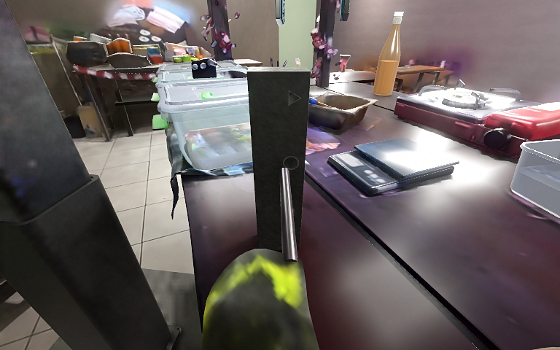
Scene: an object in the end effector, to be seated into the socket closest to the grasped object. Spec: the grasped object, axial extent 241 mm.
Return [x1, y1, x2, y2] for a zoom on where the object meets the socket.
[230, 120, 330, 220]
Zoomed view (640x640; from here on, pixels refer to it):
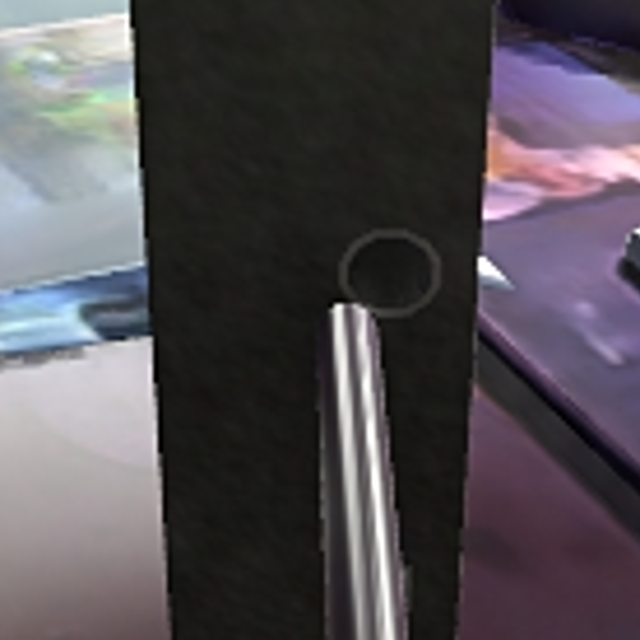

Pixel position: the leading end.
(346, 329)

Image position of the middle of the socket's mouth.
(390, 273)

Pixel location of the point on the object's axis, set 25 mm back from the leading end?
(359, 438)

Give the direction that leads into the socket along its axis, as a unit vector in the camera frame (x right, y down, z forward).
[-0.03, -0.51, 0.86]

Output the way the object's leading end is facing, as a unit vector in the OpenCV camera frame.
[-0.05, -0.52, 0.85]

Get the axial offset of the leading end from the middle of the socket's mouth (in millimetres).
18.2

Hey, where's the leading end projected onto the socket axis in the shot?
(401, 338)

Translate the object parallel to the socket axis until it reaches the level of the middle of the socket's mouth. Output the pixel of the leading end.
(339, 264)

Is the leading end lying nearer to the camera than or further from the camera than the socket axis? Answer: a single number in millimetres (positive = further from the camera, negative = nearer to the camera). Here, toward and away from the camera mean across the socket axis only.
-2.5

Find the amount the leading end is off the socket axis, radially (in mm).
7.4
